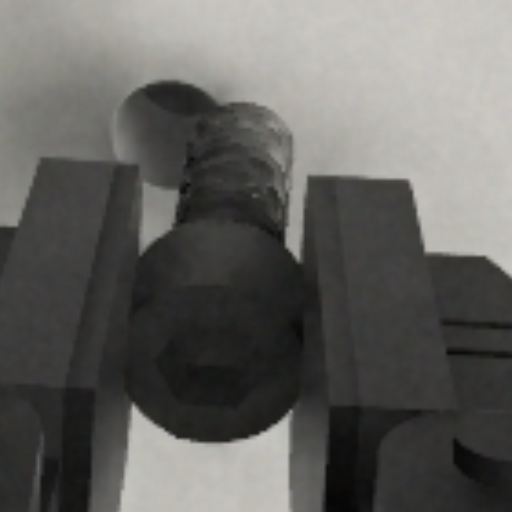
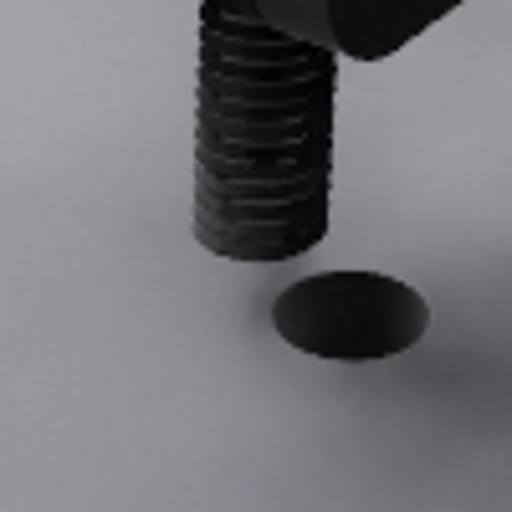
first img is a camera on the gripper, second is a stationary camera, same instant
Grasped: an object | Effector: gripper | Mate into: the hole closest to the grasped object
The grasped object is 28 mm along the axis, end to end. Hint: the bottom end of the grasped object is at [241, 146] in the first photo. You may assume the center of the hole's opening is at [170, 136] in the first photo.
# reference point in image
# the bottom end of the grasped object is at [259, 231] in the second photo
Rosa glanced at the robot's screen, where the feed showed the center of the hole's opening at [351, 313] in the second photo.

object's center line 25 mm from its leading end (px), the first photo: [214, 340]
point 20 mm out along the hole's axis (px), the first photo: [140, 259]
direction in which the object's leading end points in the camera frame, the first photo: [0.09, -0.36, 0.93]
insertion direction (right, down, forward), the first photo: [0.10, -0.28, 0.95]
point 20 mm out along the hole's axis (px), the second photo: [354, 10]
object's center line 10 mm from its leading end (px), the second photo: [266, 77]
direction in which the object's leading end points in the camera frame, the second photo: [-0.04, 0.90, 0.44]
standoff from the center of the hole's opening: 4.0 mm
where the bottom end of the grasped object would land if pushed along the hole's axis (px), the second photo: [260, 288]
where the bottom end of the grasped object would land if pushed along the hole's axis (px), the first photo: [245, 124]
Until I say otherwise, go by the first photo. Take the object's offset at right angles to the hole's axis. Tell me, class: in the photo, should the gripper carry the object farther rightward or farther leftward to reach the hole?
It should carry it farther leftward.
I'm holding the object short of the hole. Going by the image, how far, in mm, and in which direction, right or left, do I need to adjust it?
5.4 mm, left
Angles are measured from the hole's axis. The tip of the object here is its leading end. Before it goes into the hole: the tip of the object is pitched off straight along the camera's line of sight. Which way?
Toward the lens
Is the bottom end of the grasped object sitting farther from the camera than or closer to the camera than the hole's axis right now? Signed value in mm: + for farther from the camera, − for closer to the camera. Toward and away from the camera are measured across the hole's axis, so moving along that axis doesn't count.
-2.3
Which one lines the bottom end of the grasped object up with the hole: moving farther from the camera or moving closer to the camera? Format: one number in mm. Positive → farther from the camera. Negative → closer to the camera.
2.3
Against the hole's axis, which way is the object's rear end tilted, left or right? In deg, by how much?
right, 1 deg
